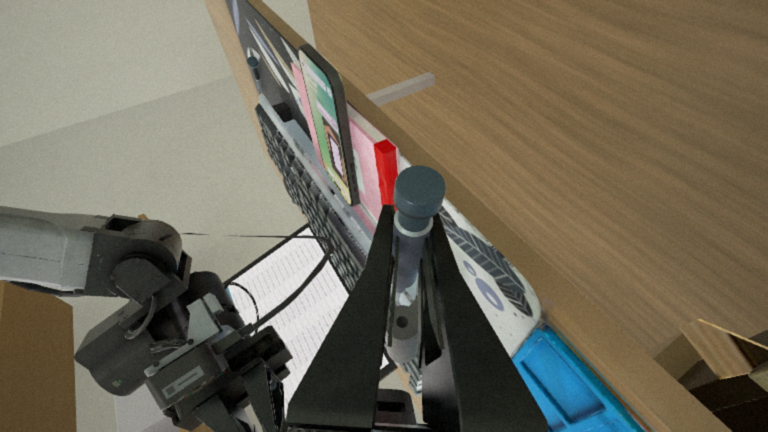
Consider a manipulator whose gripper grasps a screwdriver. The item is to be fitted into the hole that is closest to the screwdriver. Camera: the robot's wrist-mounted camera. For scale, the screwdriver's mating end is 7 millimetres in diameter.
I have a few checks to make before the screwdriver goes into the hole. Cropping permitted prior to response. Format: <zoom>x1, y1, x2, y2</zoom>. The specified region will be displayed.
<zoom>350, 270, 450, 370</zoom>
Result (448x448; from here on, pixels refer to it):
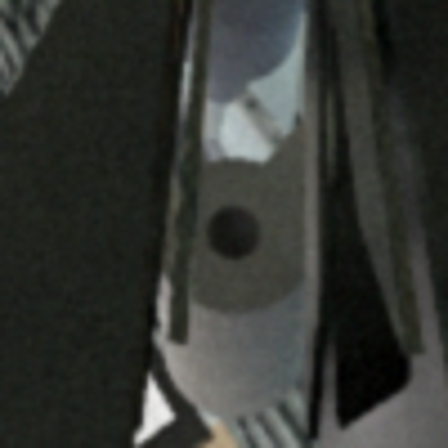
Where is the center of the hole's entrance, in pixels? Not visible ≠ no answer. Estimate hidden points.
(233, 232)
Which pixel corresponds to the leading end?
(209, 138)
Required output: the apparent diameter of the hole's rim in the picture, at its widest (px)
55 px
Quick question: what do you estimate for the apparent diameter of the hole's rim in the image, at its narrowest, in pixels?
52 px
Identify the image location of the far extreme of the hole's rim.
(233, 206)
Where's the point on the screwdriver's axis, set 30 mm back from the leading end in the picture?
(228, 46)
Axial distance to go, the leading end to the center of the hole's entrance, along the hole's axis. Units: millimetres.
34.0 mm
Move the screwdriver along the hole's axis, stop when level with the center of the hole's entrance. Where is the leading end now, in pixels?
(212, 244)
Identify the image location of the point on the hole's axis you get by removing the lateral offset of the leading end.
(233, 125)
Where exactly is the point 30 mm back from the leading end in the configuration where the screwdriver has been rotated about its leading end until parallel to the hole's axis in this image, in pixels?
(205, 17)
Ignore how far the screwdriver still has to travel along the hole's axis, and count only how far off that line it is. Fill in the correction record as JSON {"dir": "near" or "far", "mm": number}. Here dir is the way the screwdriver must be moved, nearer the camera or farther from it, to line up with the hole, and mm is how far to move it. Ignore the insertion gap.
{"dir": "far", "mm": 1.8}
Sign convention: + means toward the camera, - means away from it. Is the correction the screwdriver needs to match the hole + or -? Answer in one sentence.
The correction is -.
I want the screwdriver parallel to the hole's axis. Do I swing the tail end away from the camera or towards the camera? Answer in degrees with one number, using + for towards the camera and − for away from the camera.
-6.6
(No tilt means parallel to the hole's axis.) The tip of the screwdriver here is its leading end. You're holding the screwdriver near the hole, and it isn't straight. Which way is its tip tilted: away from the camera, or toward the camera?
away
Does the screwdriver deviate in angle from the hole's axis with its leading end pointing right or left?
Left
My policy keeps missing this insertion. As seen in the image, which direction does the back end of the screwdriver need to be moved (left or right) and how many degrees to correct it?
Left, 4.6 degrees
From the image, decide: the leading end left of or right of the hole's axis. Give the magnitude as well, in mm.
Left, 3.0 mm
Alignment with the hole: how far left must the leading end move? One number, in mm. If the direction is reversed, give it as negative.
-3.0
